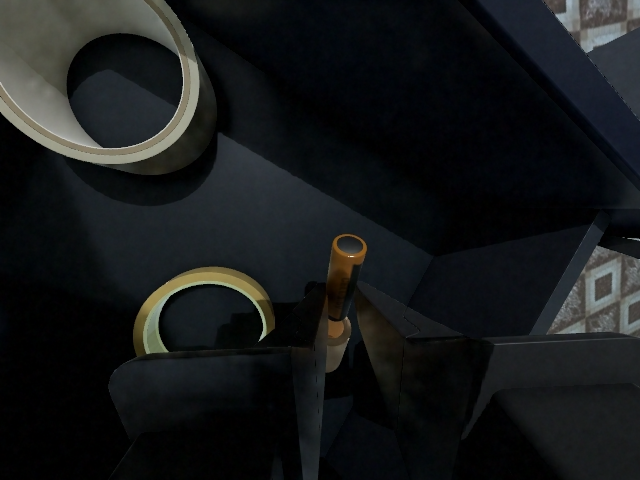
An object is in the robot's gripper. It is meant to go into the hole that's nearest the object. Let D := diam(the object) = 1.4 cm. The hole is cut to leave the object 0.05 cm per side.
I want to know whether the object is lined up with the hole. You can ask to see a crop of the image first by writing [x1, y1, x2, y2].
[260, 240, 390, 370]
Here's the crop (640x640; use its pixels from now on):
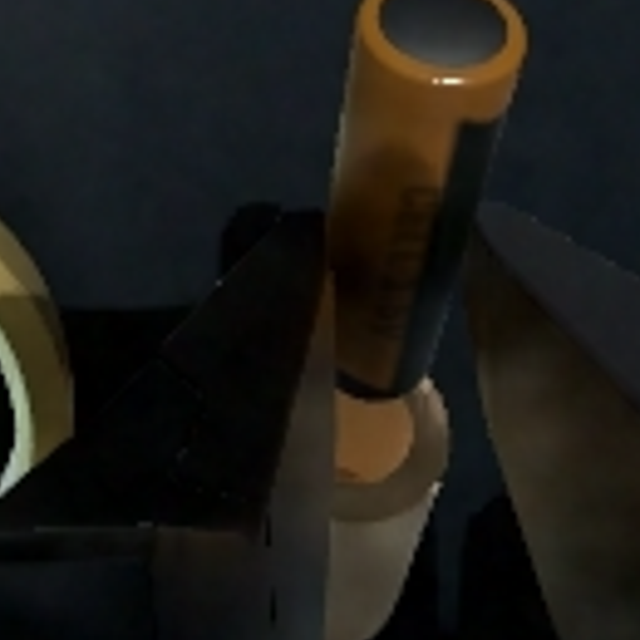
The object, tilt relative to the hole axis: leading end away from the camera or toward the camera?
Toward
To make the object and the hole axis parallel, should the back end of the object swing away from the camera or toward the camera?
Toward
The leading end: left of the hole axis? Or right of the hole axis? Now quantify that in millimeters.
0.0 mm
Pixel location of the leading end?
(369, 351)
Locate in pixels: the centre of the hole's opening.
(354, 424)
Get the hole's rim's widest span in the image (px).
119
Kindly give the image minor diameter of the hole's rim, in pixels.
111
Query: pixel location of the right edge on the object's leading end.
(429, 367)
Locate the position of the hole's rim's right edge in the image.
(411, 439)
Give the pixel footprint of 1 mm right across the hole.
7.8
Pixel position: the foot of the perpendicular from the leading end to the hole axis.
(372, 337)
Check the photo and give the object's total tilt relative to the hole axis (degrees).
2.3
